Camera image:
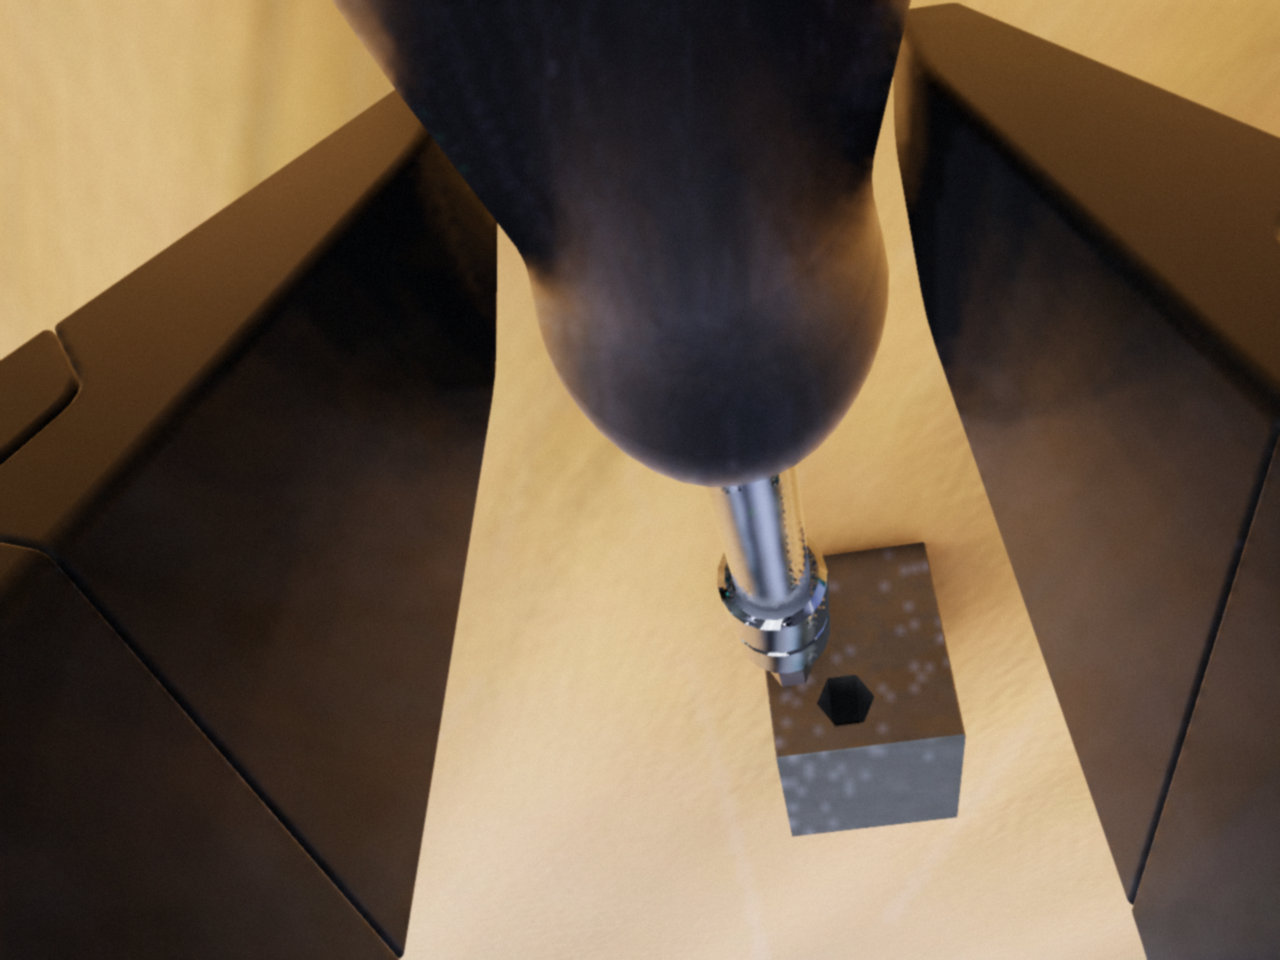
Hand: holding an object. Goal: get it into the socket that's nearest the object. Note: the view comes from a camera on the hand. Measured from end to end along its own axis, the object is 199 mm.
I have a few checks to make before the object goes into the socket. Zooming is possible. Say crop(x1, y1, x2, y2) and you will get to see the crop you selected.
crop(670, 540, 950, 820)
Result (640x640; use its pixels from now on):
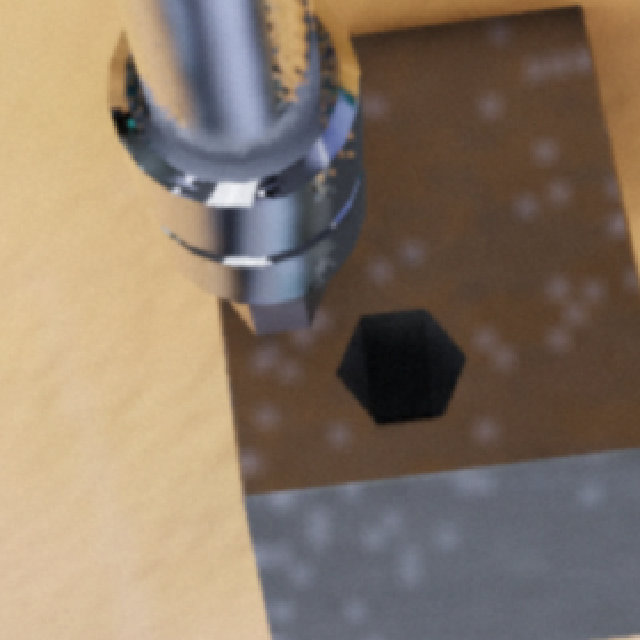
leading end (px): (277, 289)
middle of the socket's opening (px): (401, 365)
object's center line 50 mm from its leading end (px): (228, 61)
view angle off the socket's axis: 23.5°
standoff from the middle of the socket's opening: 16.2 mm
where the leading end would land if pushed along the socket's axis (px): (292, 387)

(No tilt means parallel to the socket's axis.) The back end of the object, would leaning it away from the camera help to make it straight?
Yes

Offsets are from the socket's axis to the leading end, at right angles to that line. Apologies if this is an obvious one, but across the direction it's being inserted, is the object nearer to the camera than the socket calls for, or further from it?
nearer

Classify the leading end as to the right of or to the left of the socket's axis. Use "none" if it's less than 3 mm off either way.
left
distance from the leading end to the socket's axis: 7.8 mm
